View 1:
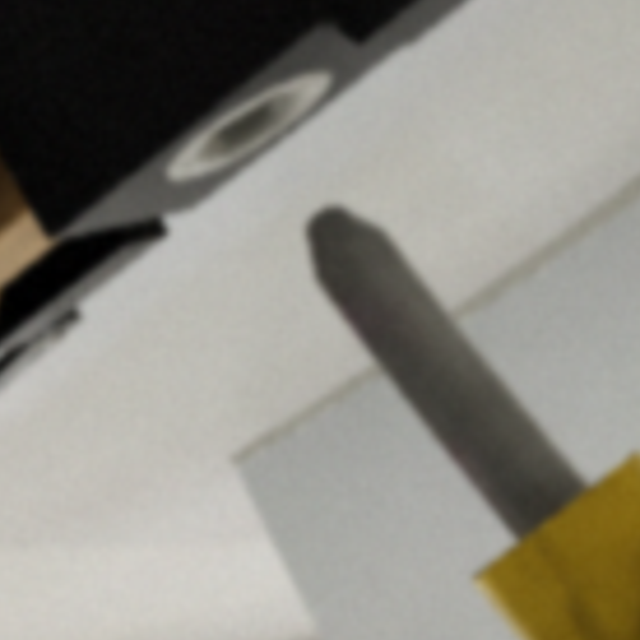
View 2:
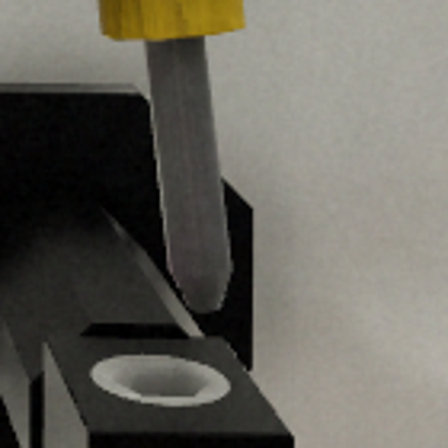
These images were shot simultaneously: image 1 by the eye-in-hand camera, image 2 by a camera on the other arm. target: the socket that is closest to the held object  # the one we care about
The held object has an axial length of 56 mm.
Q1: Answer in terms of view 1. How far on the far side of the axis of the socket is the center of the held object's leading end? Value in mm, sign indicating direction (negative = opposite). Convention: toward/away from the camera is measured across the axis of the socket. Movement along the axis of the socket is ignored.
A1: 4.4
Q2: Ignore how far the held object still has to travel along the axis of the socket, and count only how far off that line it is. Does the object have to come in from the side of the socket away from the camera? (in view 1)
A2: Yes
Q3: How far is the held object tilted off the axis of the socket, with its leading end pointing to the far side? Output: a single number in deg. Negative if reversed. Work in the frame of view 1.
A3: 8
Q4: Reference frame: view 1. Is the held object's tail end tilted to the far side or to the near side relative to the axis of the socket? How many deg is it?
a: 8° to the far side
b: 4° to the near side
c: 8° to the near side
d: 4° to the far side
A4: c
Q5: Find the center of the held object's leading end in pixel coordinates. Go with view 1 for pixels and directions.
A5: (320, 215)
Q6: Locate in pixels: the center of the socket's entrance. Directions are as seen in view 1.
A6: (250, 127)
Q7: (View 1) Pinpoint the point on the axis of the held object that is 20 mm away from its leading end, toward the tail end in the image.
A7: (483, 426)
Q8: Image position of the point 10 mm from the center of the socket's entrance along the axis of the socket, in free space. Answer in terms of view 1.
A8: (324, 241)
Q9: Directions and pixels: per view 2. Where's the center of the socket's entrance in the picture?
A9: (159, 379)
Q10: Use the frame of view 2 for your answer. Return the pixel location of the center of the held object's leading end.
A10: (205, 310)
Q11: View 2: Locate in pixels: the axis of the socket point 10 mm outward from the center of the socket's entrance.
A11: (160, 282)
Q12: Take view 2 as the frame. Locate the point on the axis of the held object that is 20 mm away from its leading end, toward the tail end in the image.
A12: (182, 112)
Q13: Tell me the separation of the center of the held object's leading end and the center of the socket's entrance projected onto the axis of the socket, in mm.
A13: 7.6
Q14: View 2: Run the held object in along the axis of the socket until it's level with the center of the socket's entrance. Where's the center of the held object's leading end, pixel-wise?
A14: (204, 384)
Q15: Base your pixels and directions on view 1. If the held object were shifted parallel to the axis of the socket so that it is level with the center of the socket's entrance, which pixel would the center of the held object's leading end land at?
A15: (266, 132)
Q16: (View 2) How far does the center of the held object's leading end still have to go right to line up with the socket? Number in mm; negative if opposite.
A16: -4.5
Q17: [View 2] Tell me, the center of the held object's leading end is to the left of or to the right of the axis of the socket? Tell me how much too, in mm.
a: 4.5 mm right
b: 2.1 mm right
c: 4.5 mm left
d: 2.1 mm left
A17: a
